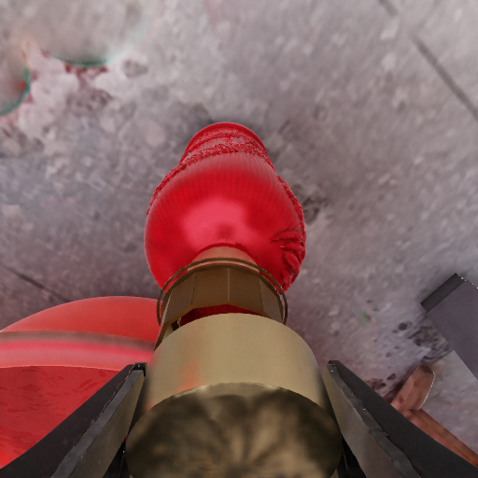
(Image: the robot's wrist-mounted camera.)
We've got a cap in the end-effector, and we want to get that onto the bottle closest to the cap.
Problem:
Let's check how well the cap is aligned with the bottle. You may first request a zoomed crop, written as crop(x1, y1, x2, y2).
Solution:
crop(100, 188, 390, 478)
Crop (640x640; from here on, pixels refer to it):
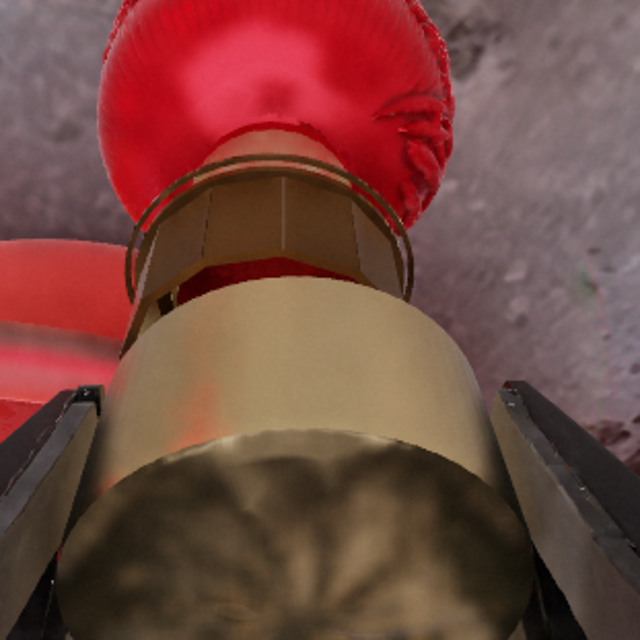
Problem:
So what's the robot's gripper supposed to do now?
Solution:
Shift the cap 3.4 mm left and 2.5 mm farther from the camera. Then push it straight on.
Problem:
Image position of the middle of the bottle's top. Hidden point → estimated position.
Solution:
[269, 367]
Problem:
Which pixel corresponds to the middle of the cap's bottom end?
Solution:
[293, 424]
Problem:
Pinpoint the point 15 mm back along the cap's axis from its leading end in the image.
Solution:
[295, 534]
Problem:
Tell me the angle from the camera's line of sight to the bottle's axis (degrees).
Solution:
45
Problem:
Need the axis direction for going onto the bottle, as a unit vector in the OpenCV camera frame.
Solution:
[-0.02, -0.45, 0.89]
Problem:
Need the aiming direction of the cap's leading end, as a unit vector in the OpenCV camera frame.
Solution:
[-0.03, -0.44, 0.90]
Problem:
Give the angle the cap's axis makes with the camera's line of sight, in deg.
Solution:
48
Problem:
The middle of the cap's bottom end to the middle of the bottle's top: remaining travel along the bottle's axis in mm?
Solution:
12.2 mm
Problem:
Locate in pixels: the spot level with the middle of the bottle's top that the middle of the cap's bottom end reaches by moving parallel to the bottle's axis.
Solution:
[292, 354]
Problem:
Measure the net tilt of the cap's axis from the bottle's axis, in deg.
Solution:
1
